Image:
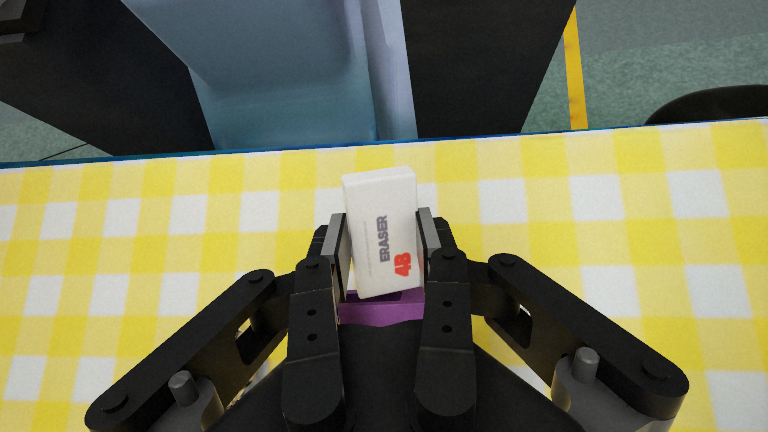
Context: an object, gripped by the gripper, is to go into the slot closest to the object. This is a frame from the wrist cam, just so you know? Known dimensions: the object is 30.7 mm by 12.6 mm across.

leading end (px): (387, 286)
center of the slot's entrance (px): (369, 297)
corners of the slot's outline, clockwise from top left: (341, 294), (402, 291), (400, 300), (334, 303)
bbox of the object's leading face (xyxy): [355, 273, 421, 300]
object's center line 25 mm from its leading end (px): (384, 243)
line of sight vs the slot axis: 71.5°
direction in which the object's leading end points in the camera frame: [0.07, 0.89, 0.44]
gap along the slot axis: 5.5 mm
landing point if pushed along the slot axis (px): (388, 297)

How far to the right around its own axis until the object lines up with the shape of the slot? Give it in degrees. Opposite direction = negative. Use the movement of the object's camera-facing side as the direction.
-19.3

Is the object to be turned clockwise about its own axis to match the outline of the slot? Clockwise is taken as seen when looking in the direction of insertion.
yes

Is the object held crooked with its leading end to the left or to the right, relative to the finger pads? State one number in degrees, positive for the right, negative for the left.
0.1

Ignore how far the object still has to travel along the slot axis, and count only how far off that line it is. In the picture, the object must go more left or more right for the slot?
More left

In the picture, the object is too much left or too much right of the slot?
Too much right

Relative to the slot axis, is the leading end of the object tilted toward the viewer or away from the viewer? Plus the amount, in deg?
20.2° away

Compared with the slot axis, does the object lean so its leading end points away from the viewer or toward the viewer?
away

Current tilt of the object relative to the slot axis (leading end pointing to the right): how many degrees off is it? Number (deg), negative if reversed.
0.3

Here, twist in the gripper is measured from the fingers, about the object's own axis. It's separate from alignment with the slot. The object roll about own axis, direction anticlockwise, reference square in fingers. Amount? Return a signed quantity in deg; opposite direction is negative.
13.2

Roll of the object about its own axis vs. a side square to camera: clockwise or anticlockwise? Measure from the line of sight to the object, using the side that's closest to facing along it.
anticlockwise
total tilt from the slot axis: 20.2°
